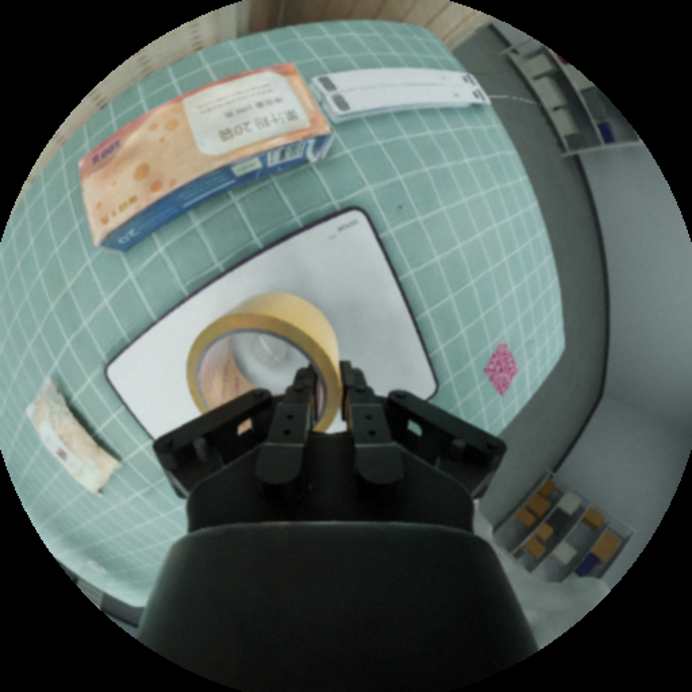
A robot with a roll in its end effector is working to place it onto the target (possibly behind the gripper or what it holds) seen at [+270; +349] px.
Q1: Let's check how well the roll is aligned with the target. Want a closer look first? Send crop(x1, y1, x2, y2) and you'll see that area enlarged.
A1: crop(190, 250, 390, 450)
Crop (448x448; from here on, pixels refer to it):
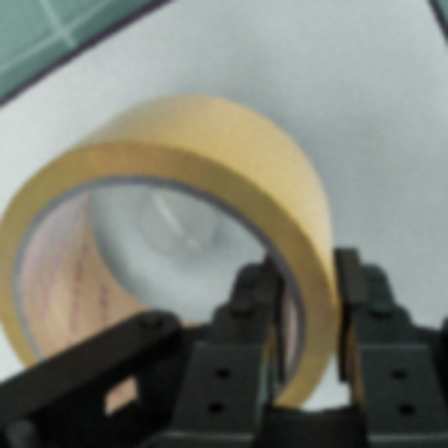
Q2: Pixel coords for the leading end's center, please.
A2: (192, 231)
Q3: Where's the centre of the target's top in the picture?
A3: (177, 223)
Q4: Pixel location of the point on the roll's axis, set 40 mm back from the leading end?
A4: (165, 291)
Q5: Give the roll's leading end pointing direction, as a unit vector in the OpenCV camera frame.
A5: [-0.06, -0.39, 0.92]
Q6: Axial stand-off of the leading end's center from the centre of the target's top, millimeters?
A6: Unclear from nearly end-on: probably 0 to 21 mm. A look from the side would settle it.
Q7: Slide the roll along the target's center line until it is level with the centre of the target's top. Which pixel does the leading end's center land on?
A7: (190, 220)
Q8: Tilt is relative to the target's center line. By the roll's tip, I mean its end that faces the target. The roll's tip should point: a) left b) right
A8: a
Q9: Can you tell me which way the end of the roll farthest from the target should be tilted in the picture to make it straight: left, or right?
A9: Right
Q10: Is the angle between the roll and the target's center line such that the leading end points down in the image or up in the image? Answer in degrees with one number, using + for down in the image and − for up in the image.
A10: -9
